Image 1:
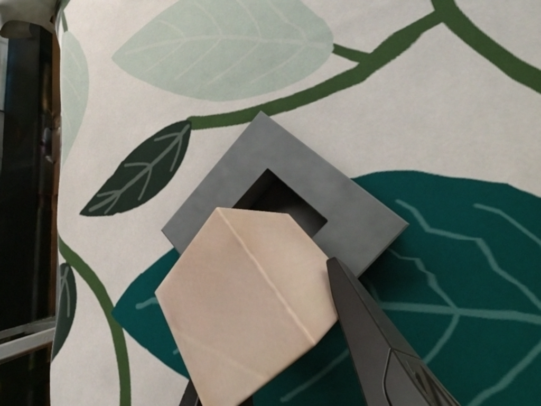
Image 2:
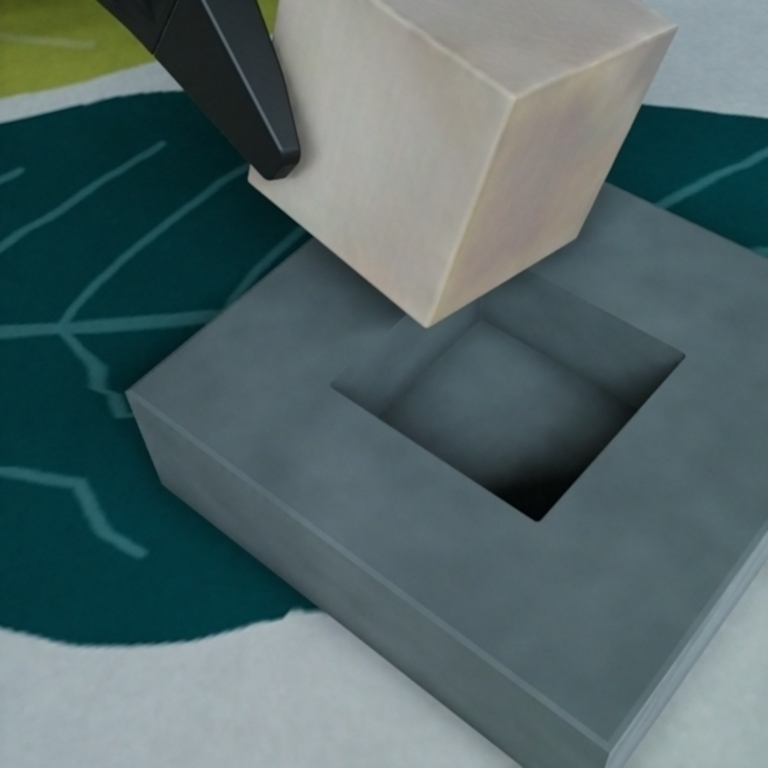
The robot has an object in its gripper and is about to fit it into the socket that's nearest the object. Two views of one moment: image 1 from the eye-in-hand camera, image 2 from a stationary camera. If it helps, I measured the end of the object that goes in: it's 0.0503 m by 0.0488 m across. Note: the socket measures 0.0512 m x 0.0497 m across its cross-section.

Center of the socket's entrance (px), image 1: (268, 222)
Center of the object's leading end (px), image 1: (288, 280)
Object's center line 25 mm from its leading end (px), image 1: (260, 293)
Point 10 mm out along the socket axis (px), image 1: (263, 221)
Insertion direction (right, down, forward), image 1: [0.29, 0.15, 0.95]
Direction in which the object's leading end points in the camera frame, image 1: [0.55, 0.08, 0.83]
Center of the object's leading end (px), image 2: (416, 211)
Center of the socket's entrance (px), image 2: (507, 370)
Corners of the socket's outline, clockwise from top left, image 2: (328, 385), (480, 244), (687, 354), (541, 525)
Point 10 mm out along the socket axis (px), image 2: (509, 337)
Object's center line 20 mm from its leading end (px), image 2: (442, 130)
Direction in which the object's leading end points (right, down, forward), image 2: [-0.23, 0.65, 0.72]
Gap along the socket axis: 15 mm
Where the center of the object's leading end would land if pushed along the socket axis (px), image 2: (418, 264)
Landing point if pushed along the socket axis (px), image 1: (294, 275)

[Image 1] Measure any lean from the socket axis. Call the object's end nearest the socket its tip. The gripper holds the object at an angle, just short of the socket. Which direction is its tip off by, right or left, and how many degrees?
Right, 16 degrees

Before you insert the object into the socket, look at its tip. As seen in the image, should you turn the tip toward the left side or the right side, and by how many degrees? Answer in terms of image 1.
The left side, 16 degrees

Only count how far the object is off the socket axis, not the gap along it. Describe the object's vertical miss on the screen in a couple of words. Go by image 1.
Too far down

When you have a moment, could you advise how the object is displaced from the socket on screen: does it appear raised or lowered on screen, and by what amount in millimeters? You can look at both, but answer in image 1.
Lowered, 31 mm

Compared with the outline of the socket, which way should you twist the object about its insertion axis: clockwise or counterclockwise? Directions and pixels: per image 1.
Twist it counterclockwise.

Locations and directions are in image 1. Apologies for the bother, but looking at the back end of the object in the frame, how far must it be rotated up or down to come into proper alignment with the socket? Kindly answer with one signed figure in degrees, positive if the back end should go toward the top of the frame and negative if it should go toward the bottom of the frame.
+3°

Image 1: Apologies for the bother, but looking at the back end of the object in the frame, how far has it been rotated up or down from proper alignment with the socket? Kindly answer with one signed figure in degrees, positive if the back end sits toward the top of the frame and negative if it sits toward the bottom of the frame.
-3°

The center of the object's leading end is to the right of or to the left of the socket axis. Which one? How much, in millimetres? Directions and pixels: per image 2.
19 mm left

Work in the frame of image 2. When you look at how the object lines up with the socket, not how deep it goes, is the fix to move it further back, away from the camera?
No
